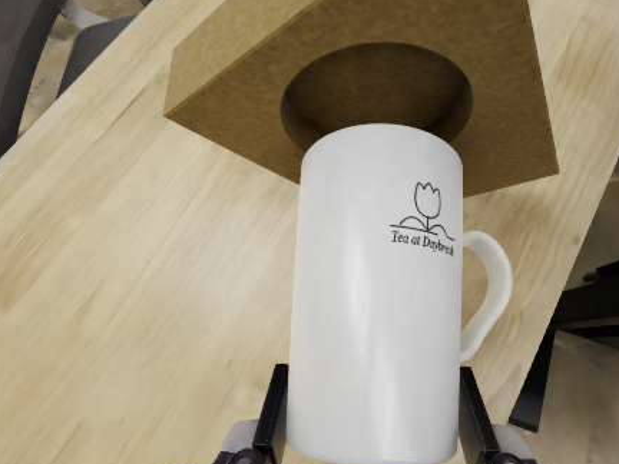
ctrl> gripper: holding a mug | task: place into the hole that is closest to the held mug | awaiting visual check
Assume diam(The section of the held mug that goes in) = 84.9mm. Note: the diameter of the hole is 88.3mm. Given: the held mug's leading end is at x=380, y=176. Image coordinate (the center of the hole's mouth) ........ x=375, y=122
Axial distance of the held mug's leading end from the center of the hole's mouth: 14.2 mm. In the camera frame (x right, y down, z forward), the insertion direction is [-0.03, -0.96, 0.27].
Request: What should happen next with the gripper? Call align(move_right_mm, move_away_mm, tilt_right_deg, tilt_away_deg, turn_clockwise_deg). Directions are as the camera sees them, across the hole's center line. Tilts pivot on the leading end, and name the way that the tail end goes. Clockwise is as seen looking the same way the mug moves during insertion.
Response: align(-1.2, -27.4, 4, 5, 0)
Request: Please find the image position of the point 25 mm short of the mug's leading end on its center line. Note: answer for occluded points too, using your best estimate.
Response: x=379, y=218
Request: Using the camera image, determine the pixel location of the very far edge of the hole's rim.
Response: x=378, y=168
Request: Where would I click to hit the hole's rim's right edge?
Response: x=470, y=115
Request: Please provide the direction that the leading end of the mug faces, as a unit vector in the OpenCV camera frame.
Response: [0.05, -0.94, 0.35]
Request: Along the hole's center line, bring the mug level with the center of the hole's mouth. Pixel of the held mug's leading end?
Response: x=379, y=153
